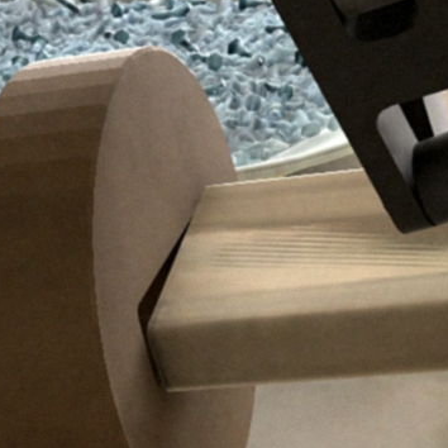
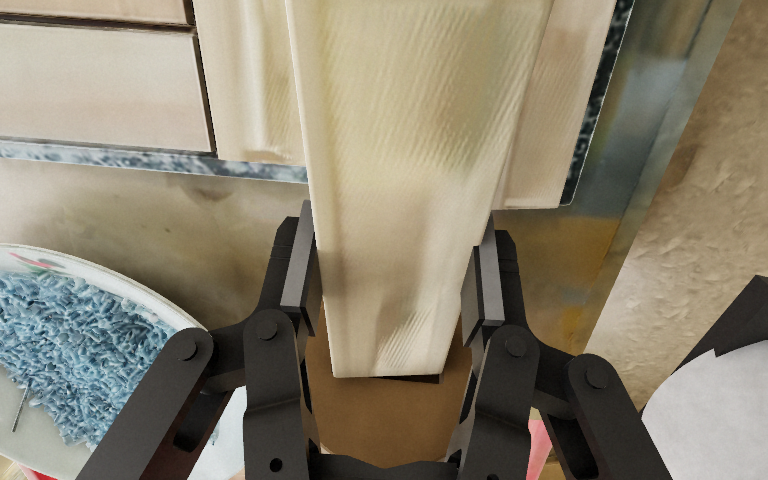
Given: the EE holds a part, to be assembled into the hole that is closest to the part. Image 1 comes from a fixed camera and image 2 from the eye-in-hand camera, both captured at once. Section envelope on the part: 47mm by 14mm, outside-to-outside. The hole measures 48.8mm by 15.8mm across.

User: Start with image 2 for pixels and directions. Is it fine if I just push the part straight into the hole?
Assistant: Not yet. Roll the part 8° clockwise, as seen from its tail end. Then guide it straight in.
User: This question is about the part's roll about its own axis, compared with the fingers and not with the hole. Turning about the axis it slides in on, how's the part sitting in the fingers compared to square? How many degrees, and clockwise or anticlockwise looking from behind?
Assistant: 6 degrees anticlockwise
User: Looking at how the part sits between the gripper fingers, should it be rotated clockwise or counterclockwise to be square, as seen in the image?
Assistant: Clockwise
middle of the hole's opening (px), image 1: x=184, y=284
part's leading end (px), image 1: x=186, y=284
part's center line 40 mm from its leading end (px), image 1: x=402, y=264
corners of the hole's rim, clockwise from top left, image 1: x=208, y=189, x=226, y=262, x=157, y=390, x=135, y=308
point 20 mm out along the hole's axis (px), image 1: x=290, y=274
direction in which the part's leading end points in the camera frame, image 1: [-0.94, 0.10, 0.32]
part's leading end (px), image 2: x=387, y=361
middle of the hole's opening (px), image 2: x=388, y=361
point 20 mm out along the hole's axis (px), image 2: x=390, y=338
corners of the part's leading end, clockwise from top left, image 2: x=333, y=348, x=438, y=344, x=442, y=374, x=332, y=378
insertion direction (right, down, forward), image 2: [-0.04, 0.69, 0.73]
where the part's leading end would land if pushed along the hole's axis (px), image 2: x=387, y=361
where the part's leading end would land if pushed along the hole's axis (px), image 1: x=185, y=284
